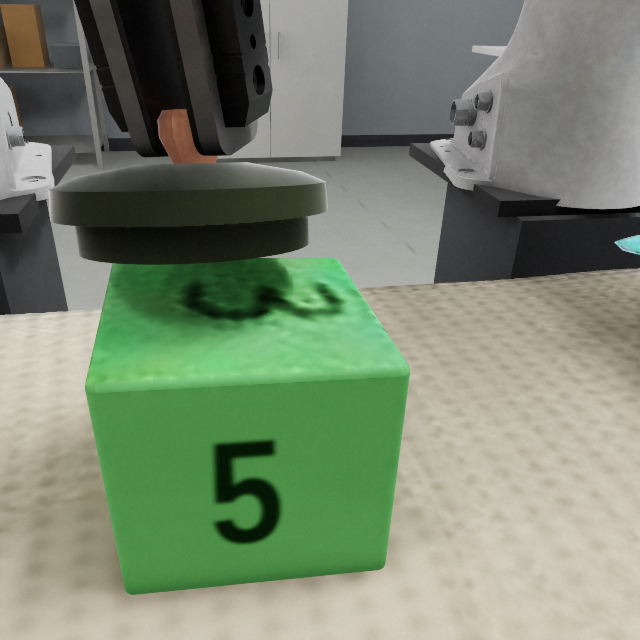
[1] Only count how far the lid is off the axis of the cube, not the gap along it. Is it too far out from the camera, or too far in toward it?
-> Too far out from the camera, 9.3 mm.
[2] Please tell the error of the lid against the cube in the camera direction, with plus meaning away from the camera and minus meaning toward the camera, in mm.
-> +9.3 mm
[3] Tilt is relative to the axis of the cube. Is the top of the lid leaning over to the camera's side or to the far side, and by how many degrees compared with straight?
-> To the far side, 14 degrees.
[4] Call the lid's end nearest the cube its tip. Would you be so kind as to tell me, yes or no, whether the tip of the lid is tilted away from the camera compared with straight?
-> No
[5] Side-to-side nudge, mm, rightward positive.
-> 9.4 mm
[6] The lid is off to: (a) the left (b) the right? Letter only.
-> a
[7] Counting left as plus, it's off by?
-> 9.4 mm
